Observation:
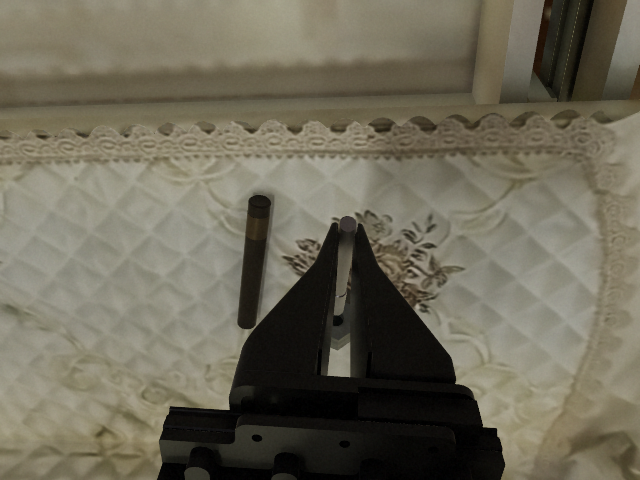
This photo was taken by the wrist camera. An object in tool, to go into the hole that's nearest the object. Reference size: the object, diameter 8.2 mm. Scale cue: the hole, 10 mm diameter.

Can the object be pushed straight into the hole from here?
No. Swing the object's tail end 5° away from the camera, pivoting on its leading end. Then guide it straight in.
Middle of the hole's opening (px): (336, 318)
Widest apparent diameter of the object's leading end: 14 px
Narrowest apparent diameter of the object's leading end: 13 px
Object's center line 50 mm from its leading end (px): (339, 289)
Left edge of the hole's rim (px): (328, 317)
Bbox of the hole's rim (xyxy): [328, 310, 343, 326]
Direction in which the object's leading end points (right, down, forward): [0.00, 0.32, 0.95]
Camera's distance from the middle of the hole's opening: 35.7 cm
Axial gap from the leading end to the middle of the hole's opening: 21.5 mm
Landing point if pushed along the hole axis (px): (336, 317)
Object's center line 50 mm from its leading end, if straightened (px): (338, 282)
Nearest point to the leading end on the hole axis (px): (336, 309)
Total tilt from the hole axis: 5°
